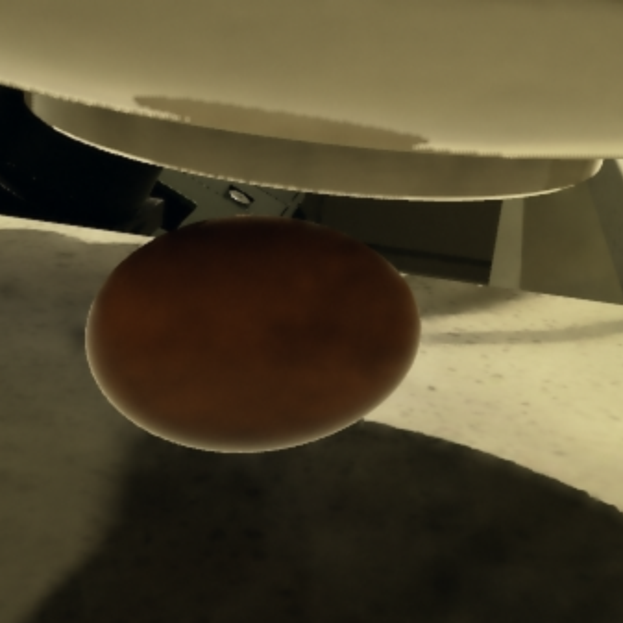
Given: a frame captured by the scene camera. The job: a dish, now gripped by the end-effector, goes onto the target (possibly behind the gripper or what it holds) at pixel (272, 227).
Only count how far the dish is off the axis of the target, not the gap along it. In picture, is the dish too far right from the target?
Yes
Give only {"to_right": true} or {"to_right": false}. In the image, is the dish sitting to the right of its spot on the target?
{"to_right": true}
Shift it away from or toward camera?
Away
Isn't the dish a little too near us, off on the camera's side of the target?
Yes
